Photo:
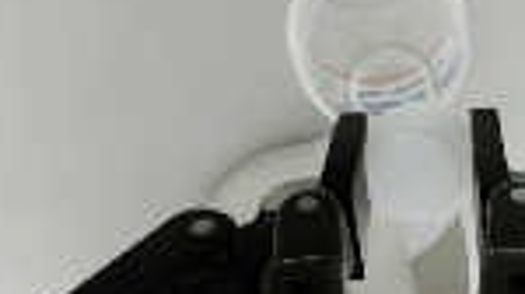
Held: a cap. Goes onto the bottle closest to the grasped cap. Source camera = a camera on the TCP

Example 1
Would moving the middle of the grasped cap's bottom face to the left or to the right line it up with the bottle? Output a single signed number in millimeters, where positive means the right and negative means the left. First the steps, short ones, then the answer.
Leading end at (419, 151), bottle at (393, 100)
Gap along the axis ≈ 26.9 mm
Pushed straight on, it lands at (407, 106)
Its miss has a component of 12.0 px to the right
Scale that way ≈ 3.55 px/mm
Offset = 12.0 / 3.55 = 3.4 mm
Answer: -3.4
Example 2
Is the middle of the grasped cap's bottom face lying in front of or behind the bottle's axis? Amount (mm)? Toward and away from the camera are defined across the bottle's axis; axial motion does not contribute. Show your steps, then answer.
Leading end at (419, 151), bottle at (393, 100)
Gap along the axis ≈ 26.9 mm
Pushed straight on, it lands at (407, 106)
Its miss has a component of 9.3 px away from the viewer
Scale that way ≈ 3.22 px/mm
Offset = 9.3 / 3.22 = 2.9 mm
Answer: Behind, 2.9 mm
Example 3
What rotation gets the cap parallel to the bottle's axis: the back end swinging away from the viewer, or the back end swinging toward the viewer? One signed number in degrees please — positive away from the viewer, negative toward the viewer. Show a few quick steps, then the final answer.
If it were straight, the cap would be seen about 29° from end-on
It's seen about 31° from end-on
Its back end leans 31 - 29 = 2° away from the viewer, so its leading end points toward the viewer
Answer: -2
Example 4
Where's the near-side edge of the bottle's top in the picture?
(384, 64)
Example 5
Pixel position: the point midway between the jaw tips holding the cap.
(419, 145)
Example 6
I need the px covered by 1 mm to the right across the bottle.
3.6
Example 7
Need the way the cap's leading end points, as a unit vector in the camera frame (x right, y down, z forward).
[0.00, -0.42, 0.91]
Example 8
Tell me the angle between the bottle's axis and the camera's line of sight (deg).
25 deg
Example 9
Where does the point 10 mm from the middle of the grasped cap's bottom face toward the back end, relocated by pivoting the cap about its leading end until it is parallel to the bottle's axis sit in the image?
(424, 171)
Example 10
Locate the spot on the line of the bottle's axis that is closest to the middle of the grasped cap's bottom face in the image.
(403, 144)
